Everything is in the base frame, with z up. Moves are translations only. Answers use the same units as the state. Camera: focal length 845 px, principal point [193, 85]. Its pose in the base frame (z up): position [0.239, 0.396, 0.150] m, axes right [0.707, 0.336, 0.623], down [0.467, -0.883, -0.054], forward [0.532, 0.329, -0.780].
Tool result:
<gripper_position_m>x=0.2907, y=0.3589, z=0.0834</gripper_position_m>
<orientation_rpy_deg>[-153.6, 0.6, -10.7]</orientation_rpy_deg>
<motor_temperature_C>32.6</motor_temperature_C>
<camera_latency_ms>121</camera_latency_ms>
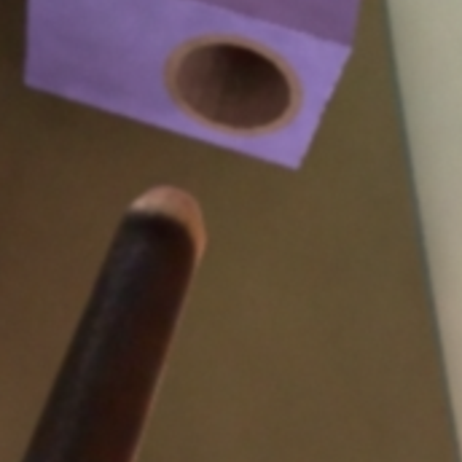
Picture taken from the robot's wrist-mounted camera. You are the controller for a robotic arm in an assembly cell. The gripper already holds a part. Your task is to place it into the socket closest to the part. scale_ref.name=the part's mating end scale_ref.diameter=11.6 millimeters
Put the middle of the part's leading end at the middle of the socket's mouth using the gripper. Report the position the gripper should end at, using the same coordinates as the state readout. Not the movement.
x=0.2940, y=0.3785, z=0.0828
